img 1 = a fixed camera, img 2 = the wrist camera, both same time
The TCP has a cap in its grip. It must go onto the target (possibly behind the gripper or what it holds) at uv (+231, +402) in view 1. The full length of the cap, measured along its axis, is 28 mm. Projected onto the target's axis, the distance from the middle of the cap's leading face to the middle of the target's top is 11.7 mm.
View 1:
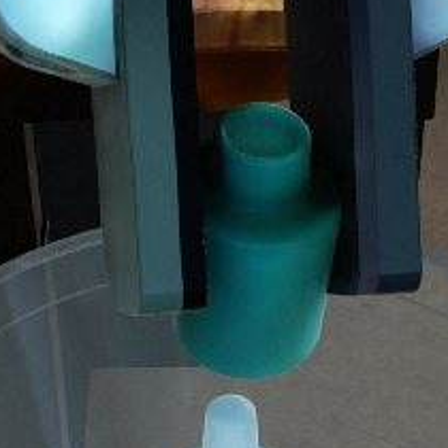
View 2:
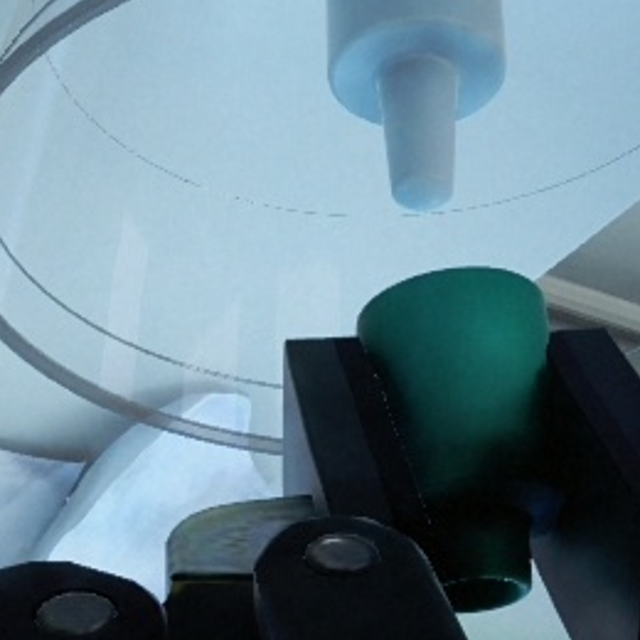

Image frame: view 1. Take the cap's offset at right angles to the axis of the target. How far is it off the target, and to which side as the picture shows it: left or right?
1 mm to the right

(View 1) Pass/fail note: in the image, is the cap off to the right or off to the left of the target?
Off to the right

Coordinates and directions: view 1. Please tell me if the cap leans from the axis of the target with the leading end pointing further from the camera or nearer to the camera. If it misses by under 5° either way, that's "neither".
neither

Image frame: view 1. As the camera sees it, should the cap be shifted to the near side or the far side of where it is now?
the near side
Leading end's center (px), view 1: (245, 324)
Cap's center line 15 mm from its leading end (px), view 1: (254, 225)
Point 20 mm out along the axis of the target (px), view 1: (233, 271)
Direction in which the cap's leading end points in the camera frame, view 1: [-0.04, 0.69, 0.73]
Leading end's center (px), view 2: (448, 307)
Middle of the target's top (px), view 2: (423, 205)
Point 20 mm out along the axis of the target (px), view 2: (435, 388)
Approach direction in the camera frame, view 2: [0.02, -0.84, 0.54]
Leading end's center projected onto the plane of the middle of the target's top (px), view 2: (440, 203)
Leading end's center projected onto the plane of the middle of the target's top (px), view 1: (243, 399)

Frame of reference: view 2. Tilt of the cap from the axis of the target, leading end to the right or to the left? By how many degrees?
1° left
